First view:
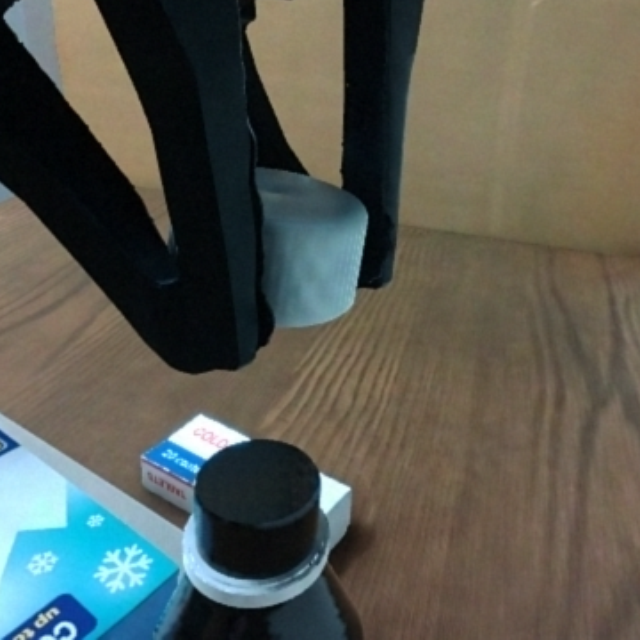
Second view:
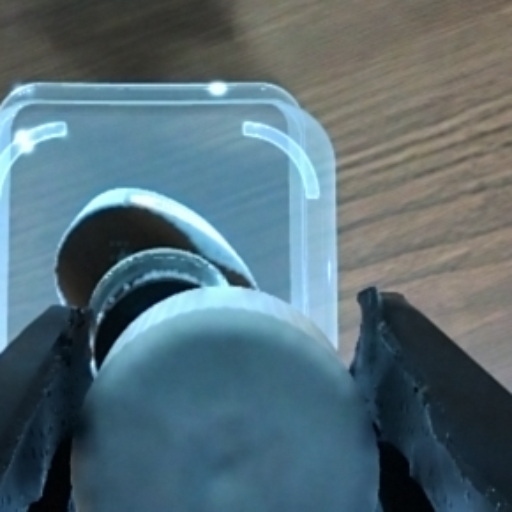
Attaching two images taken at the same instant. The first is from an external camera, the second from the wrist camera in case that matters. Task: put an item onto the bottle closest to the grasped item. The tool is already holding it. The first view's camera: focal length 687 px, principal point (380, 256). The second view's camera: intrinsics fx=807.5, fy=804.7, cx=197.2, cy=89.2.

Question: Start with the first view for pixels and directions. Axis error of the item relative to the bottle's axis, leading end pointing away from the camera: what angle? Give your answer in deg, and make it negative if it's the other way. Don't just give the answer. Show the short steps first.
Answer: Leading end at (261, 283)
10 mm back along its center line: (269, 225)
If it were straight, that would be at (262, 225)
The difference has a component of 0.6 px away from the camera
At about 2.3 px/mm, that's 0.6 / 2.3 = 0.3 mm
Its rear end leans asin(0.3 / 10) = 2° that way, so its leading end points towards the camera
So: -2

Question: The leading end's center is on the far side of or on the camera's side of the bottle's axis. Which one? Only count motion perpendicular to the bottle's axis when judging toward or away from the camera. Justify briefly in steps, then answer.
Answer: The first view: leading end at (261, 283), bottle at (258, 477)
The second view: leading end at (223, 421), bottle at (165, 352)
Let g be the gap along the axis, d the offset away from the first view's camera, and s the offset to the right in the first view
s ≈ 0.1 mm
In the first view it looks 30.0 mm out along the axis: 0.75 g + 0.66 d = 30.0
In the second view it looks 5.8 mm across the axis (right is positive): -0.81 d - 0.58 s = 5.8
Solving: g = 46.4 mm, d = -7.2 mm
So: camera's side

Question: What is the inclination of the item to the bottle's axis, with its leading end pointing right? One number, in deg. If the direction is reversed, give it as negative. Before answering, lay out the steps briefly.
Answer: Leading end at (261, 283)
10 mm back along its center line: (269, 225)
If it were straight, that would be at (262, 225)
The difference has a component of 7.1 px right
At about 6.46 px/mm, that's 7.1 / 6.46 = 1.1 mm
Its rear end leans asin(1.1 / 10) = 6° that way, so its leading end points left
So: -6

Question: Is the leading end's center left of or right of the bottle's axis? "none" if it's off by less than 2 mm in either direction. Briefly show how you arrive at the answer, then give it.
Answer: Leading end at (261, 283), bottle at (258, 477)
Gap along the axis ≈ 46.2 mm
Pushed straight on, it lands at (258, 504)
Its miss has a component of 0.5 px right
Scale that way ≈ 5.26 px/mm
Offset = 0.5 / 5.26 = 0.1 mm
So: none
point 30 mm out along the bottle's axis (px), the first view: (260, 346)
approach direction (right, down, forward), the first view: [-0.08, 0.92, 0.39]
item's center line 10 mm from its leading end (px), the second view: (224, 451)
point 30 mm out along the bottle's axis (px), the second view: (171, 415)
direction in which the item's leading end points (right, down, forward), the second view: [0.03, 0.11, 0.99]
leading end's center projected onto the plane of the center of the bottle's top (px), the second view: (197, 323)

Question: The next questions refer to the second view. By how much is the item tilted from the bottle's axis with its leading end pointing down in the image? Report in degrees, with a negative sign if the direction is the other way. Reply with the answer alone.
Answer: 4

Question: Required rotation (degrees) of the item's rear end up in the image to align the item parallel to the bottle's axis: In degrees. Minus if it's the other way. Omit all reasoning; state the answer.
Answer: -4
